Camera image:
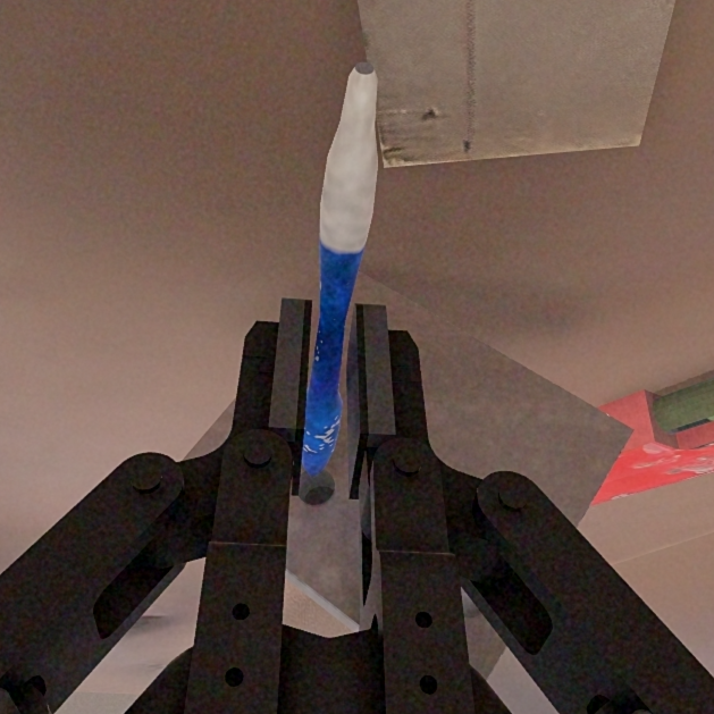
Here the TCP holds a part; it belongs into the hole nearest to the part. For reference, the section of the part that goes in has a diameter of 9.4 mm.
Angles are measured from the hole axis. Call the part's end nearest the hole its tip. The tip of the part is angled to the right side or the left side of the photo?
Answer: It is angled to the left side.
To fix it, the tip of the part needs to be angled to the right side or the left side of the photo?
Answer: It needs to be angled to the right side.
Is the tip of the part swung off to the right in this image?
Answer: No.
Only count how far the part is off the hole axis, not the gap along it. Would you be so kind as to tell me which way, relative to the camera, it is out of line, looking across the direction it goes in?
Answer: Away from the camera
